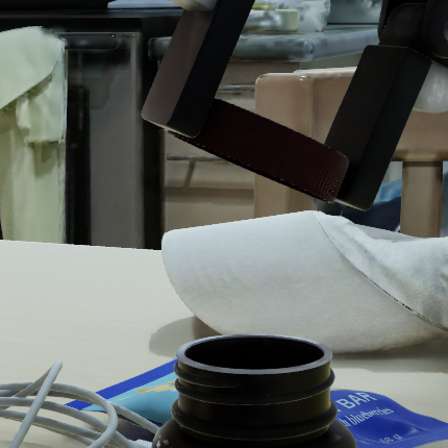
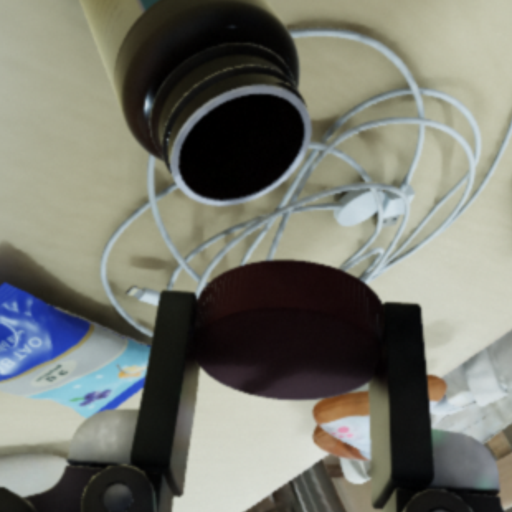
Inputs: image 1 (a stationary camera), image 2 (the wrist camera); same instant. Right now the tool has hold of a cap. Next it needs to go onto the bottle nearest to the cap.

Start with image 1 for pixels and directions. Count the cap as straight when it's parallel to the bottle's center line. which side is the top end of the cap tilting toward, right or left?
right
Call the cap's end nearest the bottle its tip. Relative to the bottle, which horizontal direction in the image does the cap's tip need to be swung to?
Right
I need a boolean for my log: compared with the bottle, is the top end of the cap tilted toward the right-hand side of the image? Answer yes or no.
yes
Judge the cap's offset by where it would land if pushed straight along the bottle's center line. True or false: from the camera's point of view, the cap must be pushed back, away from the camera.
False
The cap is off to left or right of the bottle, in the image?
Left
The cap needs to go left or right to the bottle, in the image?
Right
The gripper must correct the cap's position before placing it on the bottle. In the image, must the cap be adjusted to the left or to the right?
To the right
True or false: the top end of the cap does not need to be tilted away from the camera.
True
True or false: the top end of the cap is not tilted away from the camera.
False
